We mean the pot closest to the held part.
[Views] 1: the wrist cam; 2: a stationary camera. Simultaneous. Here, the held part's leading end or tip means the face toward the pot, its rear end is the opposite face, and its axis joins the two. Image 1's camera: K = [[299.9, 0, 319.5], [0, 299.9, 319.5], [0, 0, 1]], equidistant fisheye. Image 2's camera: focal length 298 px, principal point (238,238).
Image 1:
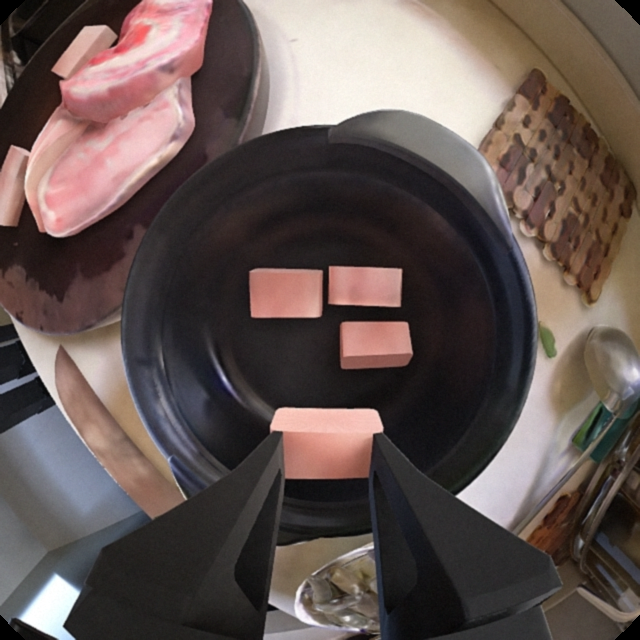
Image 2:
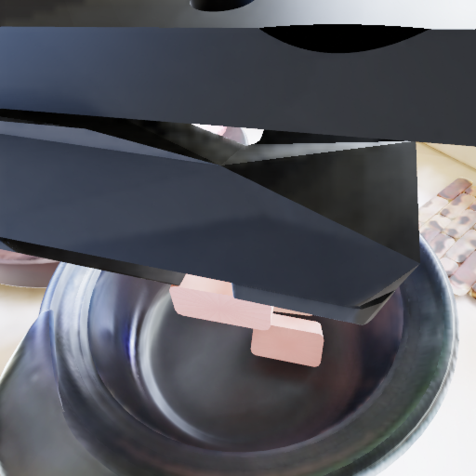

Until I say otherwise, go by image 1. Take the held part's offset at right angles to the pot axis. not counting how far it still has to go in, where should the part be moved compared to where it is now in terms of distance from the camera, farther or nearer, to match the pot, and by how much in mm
nearer, 27 mm
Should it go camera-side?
Yes.
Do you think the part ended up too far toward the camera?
No
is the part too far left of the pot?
no
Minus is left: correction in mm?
-4 mm
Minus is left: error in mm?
4 mm
